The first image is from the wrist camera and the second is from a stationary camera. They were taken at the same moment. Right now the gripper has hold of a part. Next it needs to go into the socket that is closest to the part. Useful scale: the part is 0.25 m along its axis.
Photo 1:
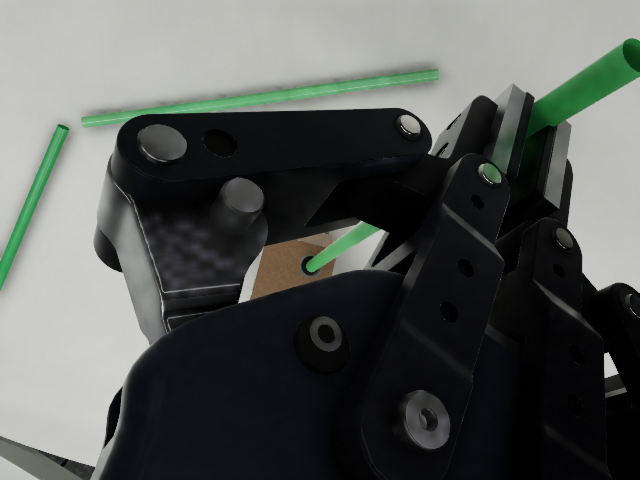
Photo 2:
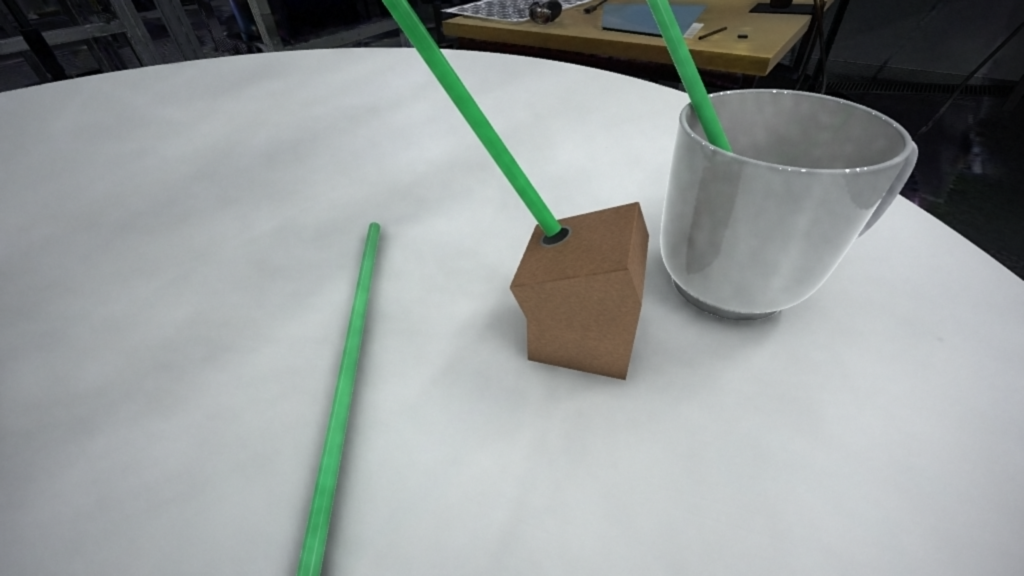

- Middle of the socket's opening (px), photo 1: (311,265)
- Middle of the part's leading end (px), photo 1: (311,266)
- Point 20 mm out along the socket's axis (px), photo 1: (314,267)
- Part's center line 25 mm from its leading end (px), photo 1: (322,259)
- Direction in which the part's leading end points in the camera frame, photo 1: [-0.28, 0.22, 0.93]
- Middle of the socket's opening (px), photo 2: (555,236)
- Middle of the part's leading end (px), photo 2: (554,231)
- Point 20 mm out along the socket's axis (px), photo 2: (540,200)
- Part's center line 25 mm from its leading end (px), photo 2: (524,188)
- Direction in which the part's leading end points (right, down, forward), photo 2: [0.57, 0.75, 0.32]
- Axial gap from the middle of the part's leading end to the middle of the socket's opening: 2 mm
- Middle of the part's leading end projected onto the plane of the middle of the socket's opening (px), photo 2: (556,235)
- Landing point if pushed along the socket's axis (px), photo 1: (311,266)
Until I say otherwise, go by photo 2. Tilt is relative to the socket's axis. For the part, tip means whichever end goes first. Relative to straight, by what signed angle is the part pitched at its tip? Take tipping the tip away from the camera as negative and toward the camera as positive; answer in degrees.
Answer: +12°
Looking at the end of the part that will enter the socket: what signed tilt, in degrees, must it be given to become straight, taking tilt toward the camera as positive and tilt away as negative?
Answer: -12°
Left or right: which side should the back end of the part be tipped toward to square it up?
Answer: Right
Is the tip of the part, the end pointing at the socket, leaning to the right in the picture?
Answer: Yes
